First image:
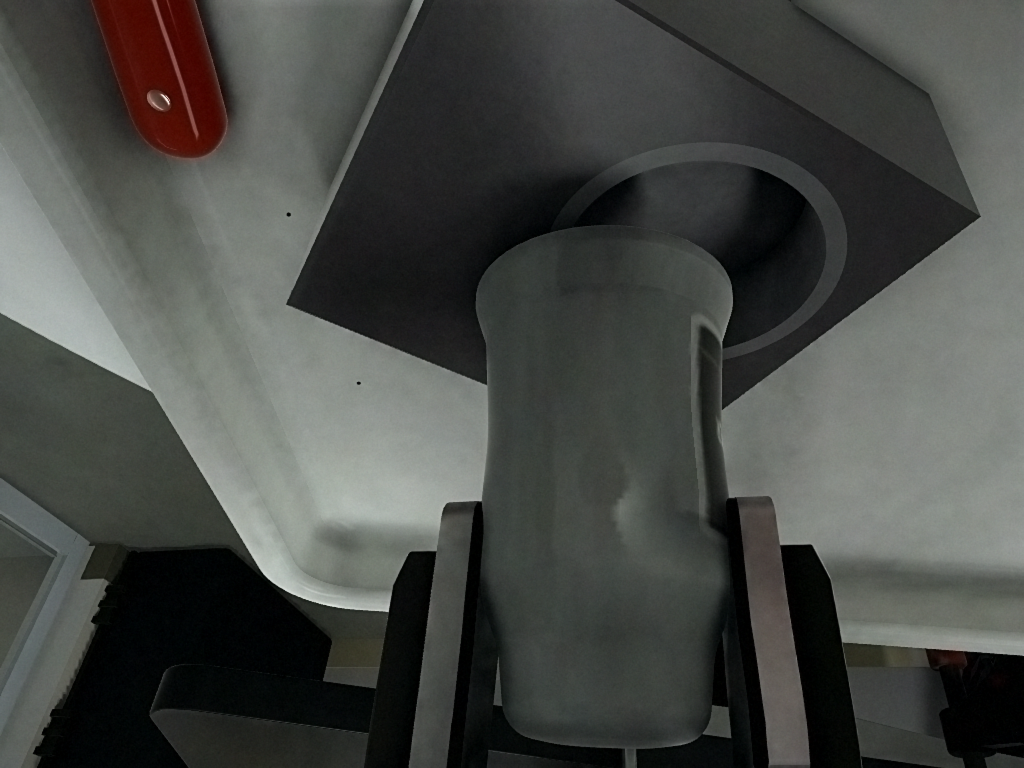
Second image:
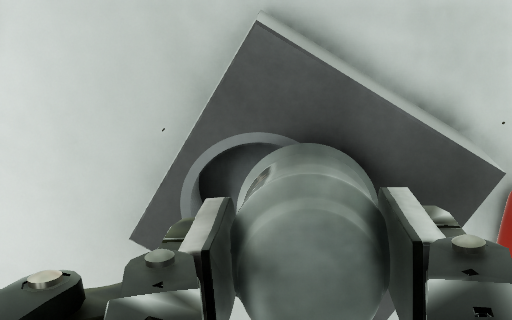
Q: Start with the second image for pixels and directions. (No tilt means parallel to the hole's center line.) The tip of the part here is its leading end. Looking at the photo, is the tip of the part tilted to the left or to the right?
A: To the right.

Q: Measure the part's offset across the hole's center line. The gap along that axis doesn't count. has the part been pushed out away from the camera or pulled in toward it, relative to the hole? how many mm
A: pulled in toward the camera, 1.5 mm

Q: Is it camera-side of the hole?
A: Yes.

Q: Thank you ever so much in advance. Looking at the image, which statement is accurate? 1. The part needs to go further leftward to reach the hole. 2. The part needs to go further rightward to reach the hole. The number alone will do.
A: 1

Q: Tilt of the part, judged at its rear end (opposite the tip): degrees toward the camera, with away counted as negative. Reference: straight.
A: 13°
